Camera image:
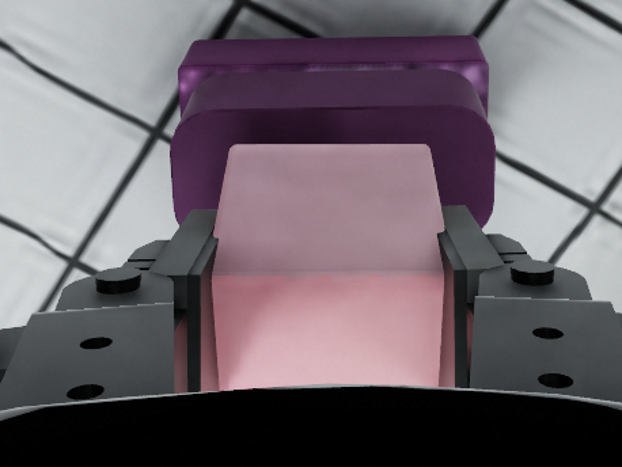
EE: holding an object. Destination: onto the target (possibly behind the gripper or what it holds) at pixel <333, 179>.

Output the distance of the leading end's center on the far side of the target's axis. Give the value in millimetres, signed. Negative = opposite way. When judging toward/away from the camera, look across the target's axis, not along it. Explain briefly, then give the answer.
Leading end at x=329, y=222, target at x=333, y=179
Gap along the axis ≈ 12.9 mm
Pushed straight on, it lands at x=331, y=187
Its miss has a component of 8.0 px to the far side
Scale that way ≈ 4.98 px/mm
Offset = 8.0 / 4.98 = 1.6 mm
Answer: +1.6
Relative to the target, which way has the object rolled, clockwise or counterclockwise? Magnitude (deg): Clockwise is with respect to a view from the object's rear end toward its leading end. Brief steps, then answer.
Across its leading end, its midline runs from x=232, y=222 to x=425, y=221
Matched to the target, that would run from x=232, y=225 to x=426, y=219
So it's rolled about 1° clockwise
Answer: 1 deg clockwise
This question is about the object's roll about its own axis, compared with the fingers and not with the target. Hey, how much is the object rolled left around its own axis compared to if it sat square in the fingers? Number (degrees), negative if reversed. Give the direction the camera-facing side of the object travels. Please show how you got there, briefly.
Across its leading end, its midline runs from x=232, y=222 to x=425, y=221
Square in the fingers, that would run from x=232, y=223 to x=425, y=220
So it's rolled about 1° right
Answer: -1
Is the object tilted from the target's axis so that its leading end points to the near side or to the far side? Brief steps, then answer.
If it were straight, the object would be seen about 29° from end-on
It's seen about 37° from end-on
Its rear end leans 37 - 29 = 8° to the far side, so its leading end points to the near side
Answer: Near side
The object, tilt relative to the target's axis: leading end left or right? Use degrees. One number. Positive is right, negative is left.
-1
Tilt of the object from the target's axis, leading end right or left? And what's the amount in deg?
1 deg left
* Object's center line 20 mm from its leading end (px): x=329, y=305
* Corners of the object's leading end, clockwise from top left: x=229, y=141, x=430, y=141, x=421, y=295, x=236, y=297
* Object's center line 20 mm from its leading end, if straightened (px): x=327, y=289
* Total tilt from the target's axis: 8 deg
